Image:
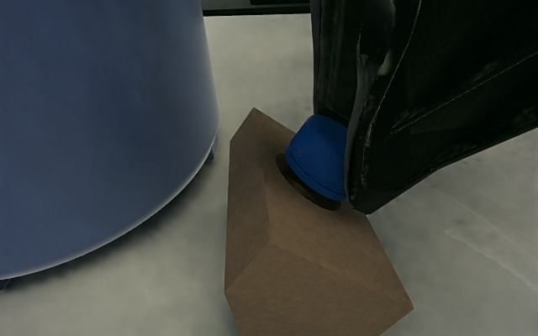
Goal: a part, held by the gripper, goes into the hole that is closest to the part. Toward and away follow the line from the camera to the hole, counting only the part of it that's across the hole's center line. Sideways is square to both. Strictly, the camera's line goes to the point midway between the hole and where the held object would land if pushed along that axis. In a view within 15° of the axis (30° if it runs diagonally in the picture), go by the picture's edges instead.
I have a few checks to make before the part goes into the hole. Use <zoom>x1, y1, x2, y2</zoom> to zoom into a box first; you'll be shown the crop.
<zoom>240, 90, 360, 210</zoom>
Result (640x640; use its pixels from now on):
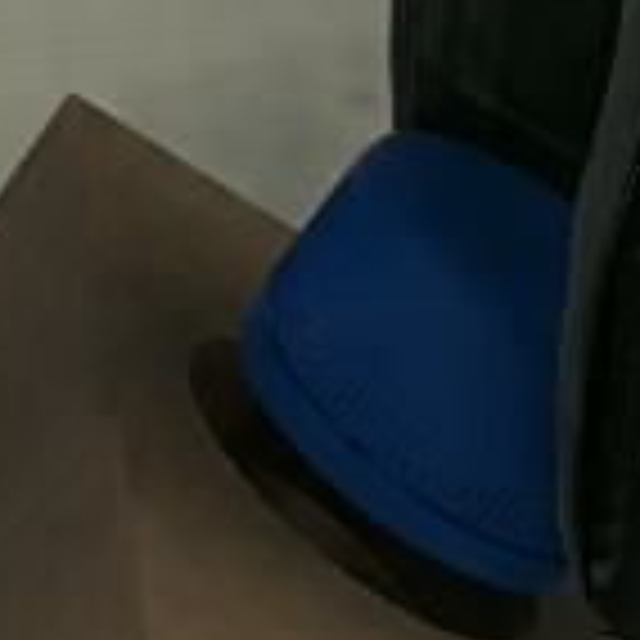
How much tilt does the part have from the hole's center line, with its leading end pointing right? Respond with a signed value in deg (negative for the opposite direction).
+1
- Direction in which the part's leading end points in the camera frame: [-0.52, 0.72, 0.46]
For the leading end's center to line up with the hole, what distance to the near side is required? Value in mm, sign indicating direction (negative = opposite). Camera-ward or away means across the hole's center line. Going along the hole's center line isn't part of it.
0
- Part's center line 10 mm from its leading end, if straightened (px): x=513, y=325
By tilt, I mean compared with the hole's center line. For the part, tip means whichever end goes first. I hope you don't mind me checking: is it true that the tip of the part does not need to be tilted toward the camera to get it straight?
No
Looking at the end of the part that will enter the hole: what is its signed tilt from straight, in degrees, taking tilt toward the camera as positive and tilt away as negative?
-5°
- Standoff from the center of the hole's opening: 5 mm
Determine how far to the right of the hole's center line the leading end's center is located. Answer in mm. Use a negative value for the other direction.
0
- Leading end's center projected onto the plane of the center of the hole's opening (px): x=372, y=486
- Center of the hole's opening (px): x=366, y=483
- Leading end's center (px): x=417, y=435
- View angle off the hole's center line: 70°
